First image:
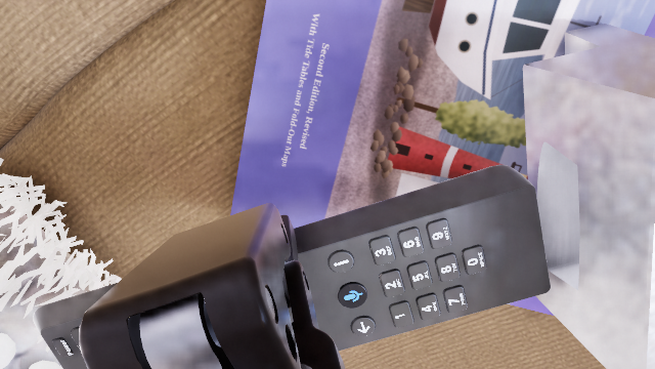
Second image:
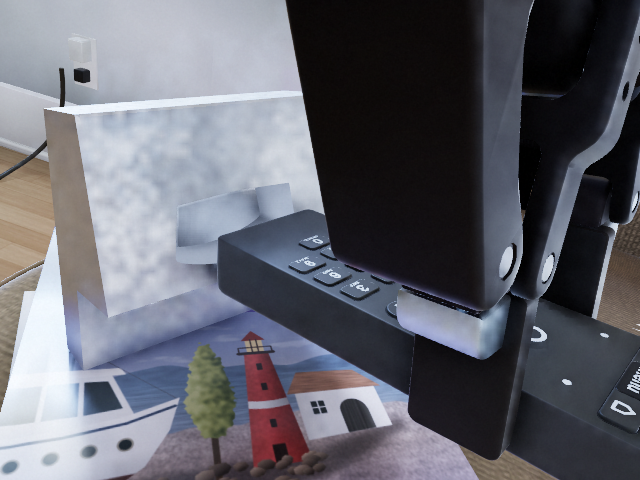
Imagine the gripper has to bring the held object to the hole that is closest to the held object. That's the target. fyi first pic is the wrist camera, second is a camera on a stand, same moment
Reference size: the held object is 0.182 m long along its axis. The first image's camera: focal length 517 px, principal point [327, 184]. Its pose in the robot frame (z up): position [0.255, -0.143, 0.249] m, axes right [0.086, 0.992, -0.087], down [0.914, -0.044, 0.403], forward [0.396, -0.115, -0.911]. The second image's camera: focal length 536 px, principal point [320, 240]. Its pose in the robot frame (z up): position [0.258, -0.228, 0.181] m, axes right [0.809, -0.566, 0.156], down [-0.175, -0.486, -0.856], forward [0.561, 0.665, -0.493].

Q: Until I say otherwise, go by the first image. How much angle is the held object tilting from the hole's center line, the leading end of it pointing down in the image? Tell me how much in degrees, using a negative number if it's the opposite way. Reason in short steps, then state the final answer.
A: Leading end at [532, 224]
50 mm back along its center line: [395, 265]
If it were straight, that would be at [395, 260]
The difference has a component of 5.1 px down in the image
At about 2.91 px/mm, that's 5.1 / 2.91 = 1.8 mm
Its tail end leans asin(1.8 / 50) = 2° that way, so its leading end points up in the image
Answer: -2

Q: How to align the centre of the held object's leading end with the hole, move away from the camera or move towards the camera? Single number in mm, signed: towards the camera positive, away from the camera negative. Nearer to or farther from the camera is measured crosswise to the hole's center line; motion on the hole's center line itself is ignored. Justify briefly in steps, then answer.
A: The first image: leading end at [532, 224], hole at [557, 216]
The second image: leading end at [263, 249], hole at [239, 225]
Let g be the gap along the axis, d the offset away from the first image's camera, and s the offset downward in the first image
s ≈ 0.5 mm
In the first image it looks 8.5 mm out along the axis: 0.89 g + 0.46 d = 8.5
In the second image it looks 5.0 mm across the axis (down is positive): 0.47 d - 0.88 s = 5.0
Solving: g = 3.6 mm, d = 11.6 mm
Answer: 11.6

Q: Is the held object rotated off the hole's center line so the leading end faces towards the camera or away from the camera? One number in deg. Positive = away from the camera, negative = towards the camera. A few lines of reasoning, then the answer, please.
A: Leading end at [532, 224]
50 mm back along its center line: [395, 265]
If it were straight, that would be at [395, 260]
The difference has a component of 3.6 px away from the camera
At about 0.49 px/mm, that's 3.6 / 0.49 = 7.3 mm
Its tail end leans asin(7.3 / 50) = 8° that way, so its leading end points towards the camera
Answer: -8
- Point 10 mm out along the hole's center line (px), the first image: [528, 224]
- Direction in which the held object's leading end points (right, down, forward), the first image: [0.95, -0.29, -0.06]
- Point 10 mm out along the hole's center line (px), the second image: [256, 231]
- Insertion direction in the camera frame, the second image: [-0.66, -0.23, 0.71]
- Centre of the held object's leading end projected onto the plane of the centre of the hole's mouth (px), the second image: [257, 246]
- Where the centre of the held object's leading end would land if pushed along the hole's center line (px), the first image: [542, 222]
